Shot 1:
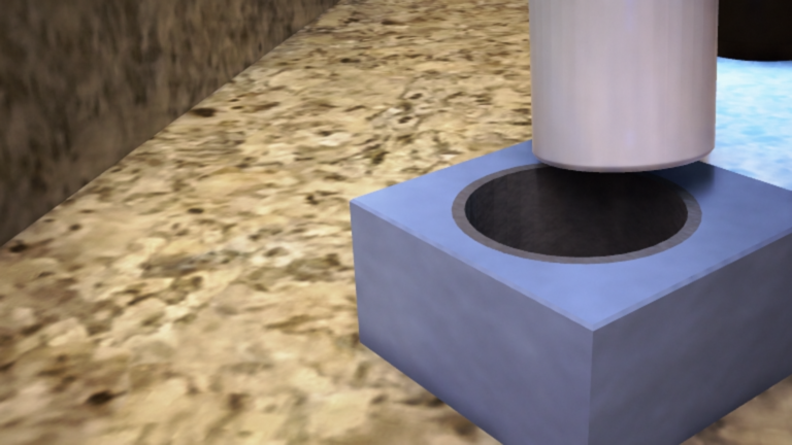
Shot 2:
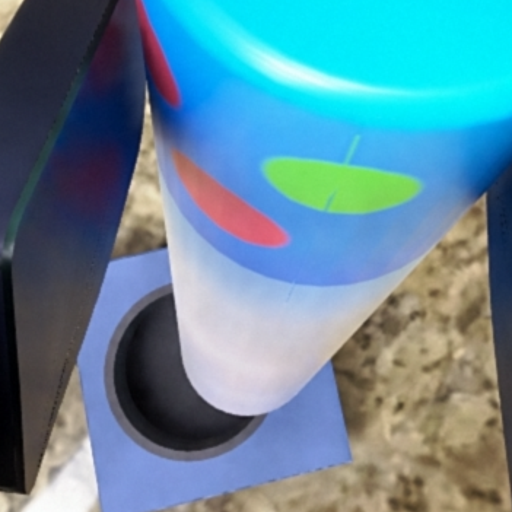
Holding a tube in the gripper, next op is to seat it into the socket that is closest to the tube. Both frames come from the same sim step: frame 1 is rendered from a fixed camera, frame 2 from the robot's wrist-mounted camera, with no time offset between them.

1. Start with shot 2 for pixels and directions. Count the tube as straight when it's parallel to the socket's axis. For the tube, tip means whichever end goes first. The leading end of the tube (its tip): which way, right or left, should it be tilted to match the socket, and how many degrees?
Right, 2°
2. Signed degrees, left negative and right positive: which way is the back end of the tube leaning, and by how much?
+2°
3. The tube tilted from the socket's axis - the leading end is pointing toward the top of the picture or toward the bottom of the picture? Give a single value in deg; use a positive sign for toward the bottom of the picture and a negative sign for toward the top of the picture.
9
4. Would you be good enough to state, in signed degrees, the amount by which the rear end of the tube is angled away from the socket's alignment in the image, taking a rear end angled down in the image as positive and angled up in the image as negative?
-9°
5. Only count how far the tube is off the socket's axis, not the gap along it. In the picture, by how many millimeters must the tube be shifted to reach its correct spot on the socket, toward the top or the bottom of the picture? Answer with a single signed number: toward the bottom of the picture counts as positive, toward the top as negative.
+6 mm
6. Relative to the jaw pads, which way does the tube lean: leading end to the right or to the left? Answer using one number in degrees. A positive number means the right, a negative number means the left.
-1
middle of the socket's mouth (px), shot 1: (574,206)
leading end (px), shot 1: (621,153)
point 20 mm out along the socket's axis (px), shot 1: (577,103)
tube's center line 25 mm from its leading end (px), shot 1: (620,22)
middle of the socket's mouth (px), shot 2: (192,368)
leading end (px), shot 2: (249,345)
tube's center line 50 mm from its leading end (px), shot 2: (255,313)
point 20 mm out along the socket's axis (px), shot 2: (186,373)
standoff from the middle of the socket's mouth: 6 mm
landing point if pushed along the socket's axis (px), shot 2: (249,344)
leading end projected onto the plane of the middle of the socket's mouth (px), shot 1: (620,180)
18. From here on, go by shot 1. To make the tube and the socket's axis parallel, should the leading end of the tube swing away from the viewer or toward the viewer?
away
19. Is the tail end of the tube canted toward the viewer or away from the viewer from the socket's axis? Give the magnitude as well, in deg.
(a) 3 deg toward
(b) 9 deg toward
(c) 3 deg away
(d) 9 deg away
d
